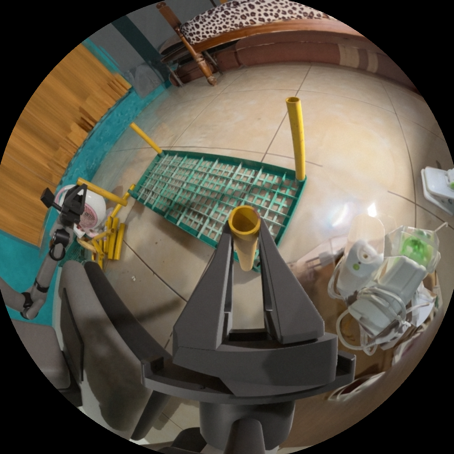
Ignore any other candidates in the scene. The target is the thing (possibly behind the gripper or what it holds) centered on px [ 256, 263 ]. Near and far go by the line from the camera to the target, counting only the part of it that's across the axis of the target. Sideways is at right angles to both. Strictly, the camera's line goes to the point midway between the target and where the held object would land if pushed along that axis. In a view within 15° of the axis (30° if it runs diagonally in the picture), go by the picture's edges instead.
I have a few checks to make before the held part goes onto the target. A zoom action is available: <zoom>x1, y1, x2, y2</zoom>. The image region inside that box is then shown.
<zoom>210, 210, 310, 310</zoom>
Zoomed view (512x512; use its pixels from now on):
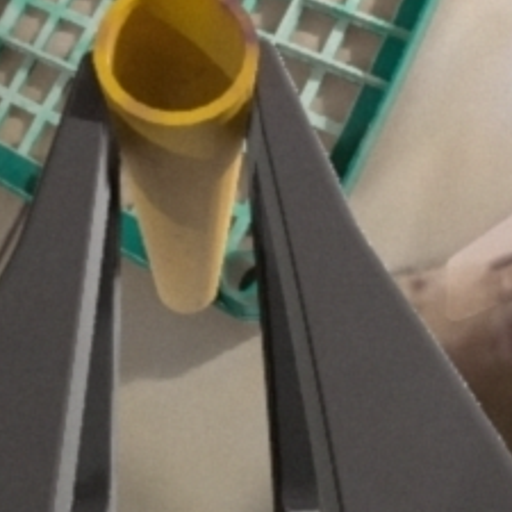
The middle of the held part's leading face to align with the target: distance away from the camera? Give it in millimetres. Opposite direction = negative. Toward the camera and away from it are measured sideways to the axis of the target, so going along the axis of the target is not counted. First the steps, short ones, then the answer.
Leading end at (187, 283), target at (238, 273)
Gap along the axis ≈ 4.8 mm
Pushed straight on, it lands at (191, 285)
Its miss has a component of 36.8 px farther from the camera
Scale that way ≈ 2.94 px/mm
Offset = 36.8 / 2.94 = 12.5 mm
Answer: -12.5
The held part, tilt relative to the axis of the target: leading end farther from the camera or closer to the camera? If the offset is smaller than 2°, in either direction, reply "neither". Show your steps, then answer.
Leading end at (187, 283)
50 mm back along its center line: (186, 254)
If it were straight, that would be at (135, 261)
The difference has a component of 39.1 px closer to the camera
At about 3.54 px/mm, that's 39.1 / 3.54 = 11.0 mm
Its back end leans asin(11.0 / 50) = 13° that way, so its leading end points farther from the camera
Answer: Farther
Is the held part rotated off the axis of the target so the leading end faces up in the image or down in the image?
Down
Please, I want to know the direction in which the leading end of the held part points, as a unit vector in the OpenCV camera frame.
[0.12, 0.38, 0.92]
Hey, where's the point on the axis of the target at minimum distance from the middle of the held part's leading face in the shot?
(235, 271)
